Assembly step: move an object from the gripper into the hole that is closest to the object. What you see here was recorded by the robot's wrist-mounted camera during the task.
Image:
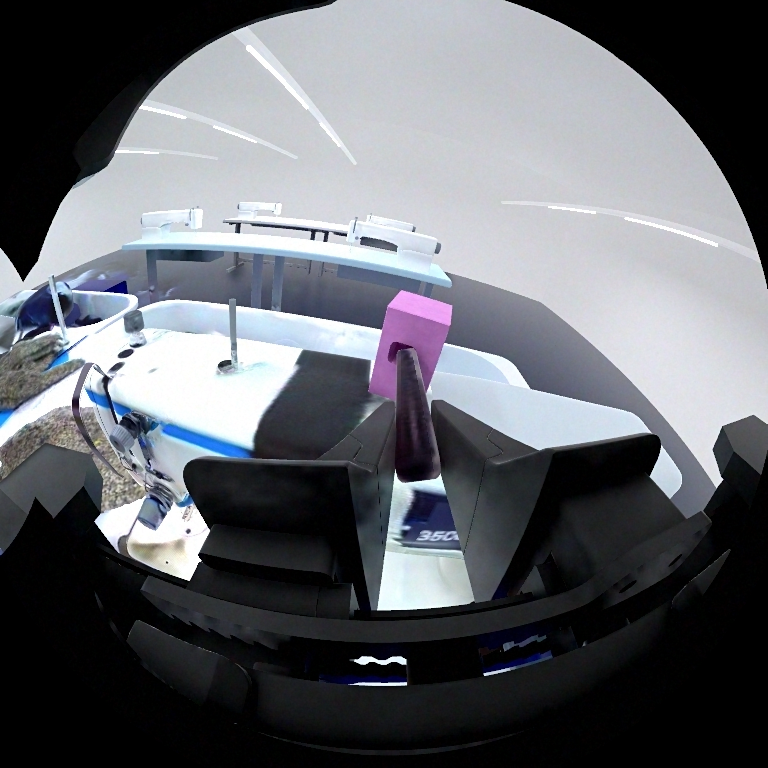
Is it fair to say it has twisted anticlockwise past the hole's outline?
Yes
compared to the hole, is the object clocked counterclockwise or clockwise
counterclockwise
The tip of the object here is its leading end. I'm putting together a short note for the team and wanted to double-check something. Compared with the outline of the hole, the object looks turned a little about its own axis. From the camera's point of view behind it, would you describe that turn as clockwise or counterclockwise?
Counterclockwise
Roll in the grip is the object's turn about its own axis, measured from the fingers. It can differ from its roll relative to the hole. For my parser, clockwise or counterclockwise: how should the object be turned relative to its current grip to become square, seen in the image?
clockwise
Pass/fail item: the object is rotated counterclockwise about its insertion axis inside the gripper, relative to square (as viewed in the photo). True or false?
True
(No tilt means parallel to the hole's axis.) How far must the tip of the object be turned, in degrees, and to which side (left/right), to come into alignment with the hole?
11 degrees, right
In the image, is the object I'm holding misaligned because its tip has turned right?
No
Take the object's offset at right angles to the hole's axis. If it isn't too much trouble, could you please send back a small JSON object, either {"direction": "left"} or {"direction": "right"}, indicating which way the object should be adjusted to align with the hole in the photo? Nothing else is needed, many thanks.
{"direction": "left"}
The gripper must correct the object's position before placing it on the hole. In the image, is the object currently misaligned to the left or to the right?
To the right
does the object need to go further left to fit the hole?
yes
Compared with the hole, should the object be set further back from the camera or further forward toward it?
Further back
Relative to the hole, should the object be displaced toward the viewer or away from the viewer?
Away from the viewer
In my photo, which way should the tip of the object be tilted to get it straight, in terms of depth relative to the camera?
Toward the camera
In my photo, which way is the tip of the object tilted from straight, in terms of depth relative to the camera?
Away from the camera
